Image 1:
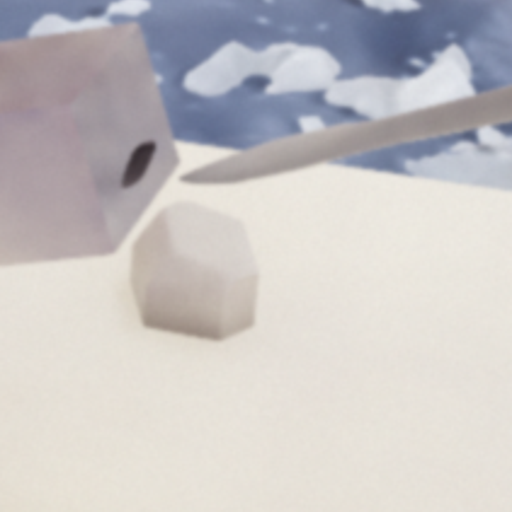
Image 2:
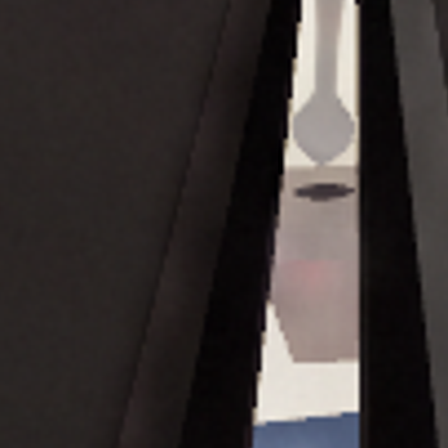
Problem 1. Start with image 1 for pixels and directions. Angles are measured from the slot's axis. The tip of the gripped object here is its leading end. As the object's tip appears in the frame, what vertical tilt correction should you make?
Tip tilted up
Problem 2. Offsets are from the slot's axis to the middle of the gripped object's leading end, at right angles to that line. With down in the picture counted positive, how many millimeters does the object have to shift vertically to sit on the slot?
-1.6 mm
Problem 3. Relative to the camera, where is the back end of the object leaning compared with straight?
Toward the camera
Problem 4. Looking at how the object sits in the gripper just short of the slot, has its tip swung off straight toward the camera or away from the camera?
Its tip has swung 13° away from the camera.
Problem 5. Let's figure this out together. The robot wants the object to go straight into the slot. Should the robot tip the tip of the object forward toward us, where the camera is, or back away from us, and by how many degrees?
Forward toward us, 13 degrees.
